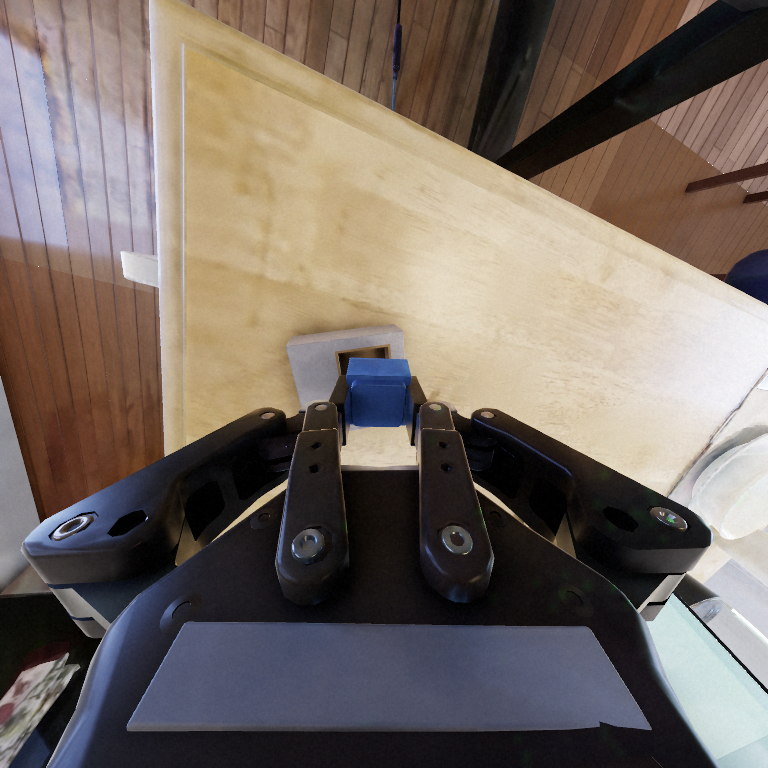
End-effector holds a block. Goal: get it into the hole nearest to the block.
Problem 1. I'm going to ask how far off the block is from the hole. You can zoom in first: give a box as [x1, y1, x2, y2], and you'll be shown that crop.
[310, 310, 440, 440]
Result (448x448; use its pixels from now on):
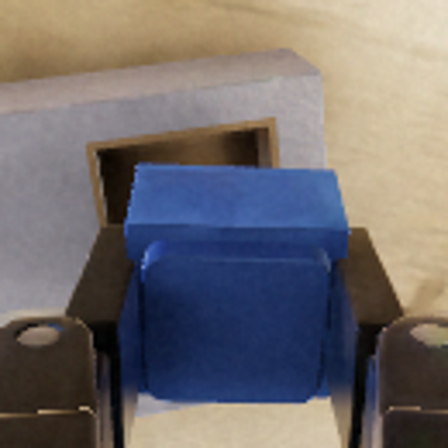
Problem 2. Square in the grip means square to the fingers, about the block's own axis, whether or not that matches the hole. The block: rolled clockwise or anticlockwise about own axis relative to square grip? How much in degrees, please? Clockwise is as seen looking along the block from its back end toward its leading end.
Clockwise, 1.7°
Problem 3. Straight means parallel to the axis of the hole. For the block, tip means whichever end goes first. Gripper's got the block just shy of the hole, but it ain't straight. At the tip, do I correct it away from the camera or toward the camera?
Away
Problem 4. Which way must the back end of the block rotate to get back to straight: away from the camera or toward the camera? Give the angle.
Toward the camera, 4.9°
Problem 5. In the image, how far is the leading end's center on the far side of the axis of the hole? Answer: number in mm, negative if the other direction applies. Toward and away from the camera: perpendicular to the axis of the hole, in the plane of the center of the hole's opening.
-2
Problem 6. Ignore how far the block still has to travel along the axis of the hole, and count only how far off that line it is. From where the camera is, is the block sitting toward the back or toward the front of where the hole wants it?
front
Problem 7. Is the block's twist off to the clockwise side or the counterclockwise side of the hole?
clockwise
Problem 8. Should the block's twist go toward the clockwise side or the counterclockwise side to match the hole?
counterclockwise
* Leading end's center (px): (234, 250)
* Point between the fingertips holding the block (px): (233, 280)
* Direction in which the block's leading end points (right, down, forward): [-0.02, -0.53, 0.85]
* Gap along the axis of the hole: 25 mm
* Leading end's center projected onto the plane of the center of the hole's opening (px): (211, 200)
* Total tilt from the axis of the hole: 13.1°
